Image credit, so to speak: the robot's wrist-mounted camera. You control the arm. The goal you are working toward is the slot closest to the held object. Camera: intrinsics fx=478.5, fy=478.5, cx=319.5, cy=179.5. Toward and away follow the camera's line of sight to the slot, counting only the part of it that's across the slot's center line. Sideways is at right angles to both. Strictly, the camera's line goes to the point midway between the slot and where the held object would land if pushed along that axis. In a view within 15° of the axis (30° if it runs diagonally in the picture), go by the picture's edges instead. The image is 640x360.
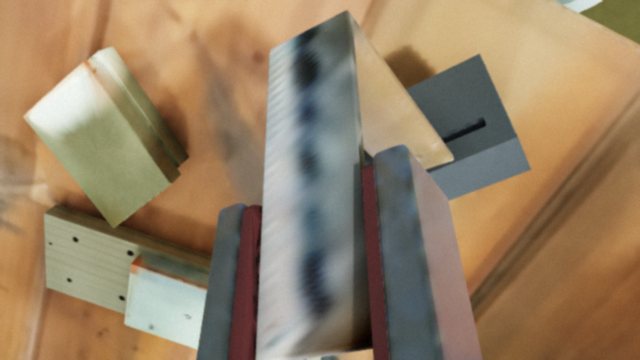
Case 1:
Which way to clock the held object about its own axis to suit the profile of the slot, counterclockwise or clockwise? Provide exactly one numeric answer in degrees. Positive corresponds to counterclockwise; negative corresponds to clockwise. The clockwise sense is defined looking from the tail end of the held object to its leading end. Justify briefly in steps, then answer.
Across its leading end, its midline runs from [394, 177] to [454, 157]
Matched to the slot, that would run from [394, 180] to [453, 155]
So it's rolled about 6° clockwise
Answer: 6
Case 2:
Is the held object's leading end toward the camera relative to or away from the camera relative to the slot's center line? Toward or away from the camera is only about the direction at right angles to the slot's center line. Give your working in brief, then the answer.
Leading end at [423, 167], slot at [453, 134]
Gap along the axis ≈ 5.9 mm
Pushed straight in, it lands at [429, 176]
Its miss has a component of 22.9 px toward the camera
Scale that way ≈ 2.64 px/mm
Offset = 22.9 / 2.64 = 8.7 mm
Answer: Toward
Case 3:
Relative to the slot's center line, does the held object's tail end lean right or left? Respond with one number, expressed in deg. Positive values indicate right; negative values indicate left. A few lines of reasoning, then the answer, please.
Leading end at [423, 167]
50 mm back along its center line: [339, 65]
If it were straight, that would be at [343, 64]
The difference has a component of 4.1 px left
At about 4.55 px/mm, that's 4.1 / 4.55 = 0.9 mm
Its tail end leans asin(0.9 / 50) = 1° that way, so its leading end points right
Answer: -1
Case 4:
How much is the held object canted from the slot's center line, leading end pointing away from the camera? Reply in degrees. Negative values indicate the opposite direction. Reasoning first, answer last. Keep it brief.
If it were straight, the held object would be seen about 35° from end-on
It's seen about 36° from end-on
Its tail end leans 36 - 35 = 1° away from the camera, so its leading end points toward the camera
Answer: -1
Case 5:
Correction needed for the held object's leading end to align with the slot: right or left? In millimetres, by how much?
Right, 13.0 mm
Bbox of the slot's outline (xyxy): [421, 116, 486, 152]
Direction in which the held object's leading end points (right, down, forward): [0.53, 0.44, 0.73]
